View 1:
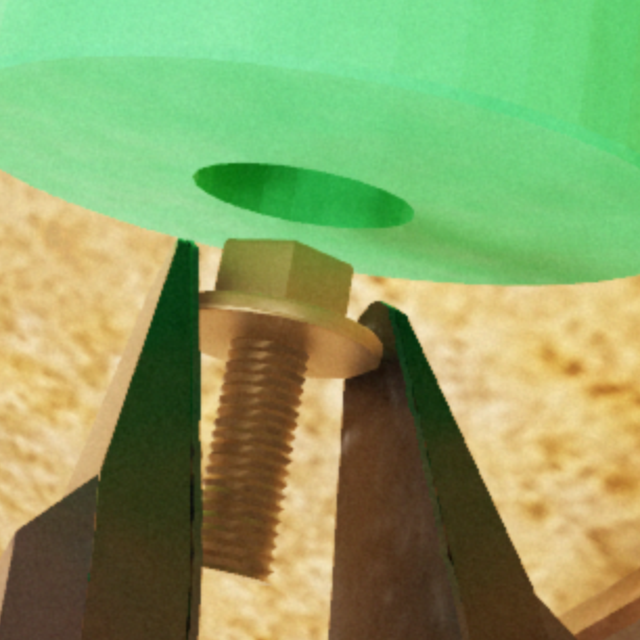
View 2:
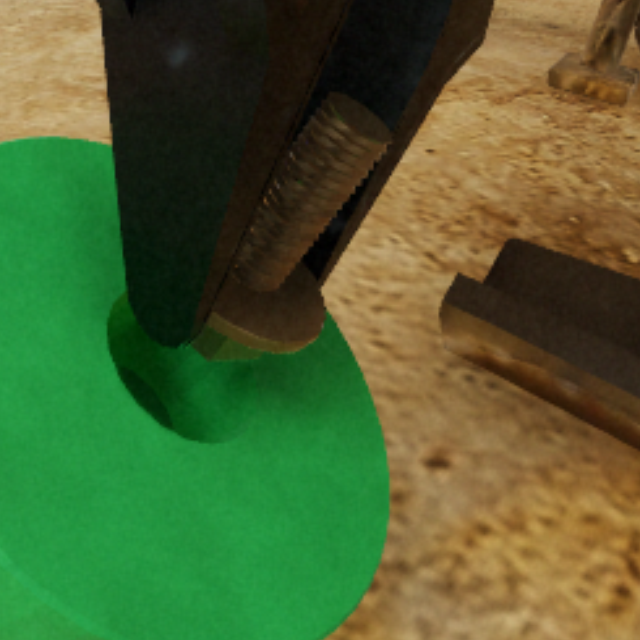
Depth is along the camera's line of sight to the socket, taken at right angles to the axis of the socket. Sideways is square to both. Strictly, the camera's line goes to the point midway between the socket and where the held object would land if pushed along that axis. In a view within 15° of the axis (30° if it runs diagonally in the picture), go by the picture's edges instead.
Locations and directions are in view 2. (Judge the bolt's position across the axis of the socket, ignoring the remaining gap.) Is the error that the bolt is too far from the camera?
No

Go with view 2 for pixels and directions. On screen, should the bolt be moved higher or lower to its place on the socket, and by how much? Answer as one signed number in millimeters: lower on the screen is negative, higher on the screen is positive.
-1.7 mm

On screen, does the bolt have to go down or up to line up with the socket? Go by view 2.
Down

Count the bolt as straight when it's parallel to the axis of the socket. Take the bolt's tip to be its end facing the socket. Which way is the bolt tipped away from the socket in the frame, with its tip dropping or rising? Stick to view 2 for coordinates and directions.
dropping

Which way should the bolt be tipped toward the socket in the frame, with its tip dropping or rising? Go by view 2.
rising
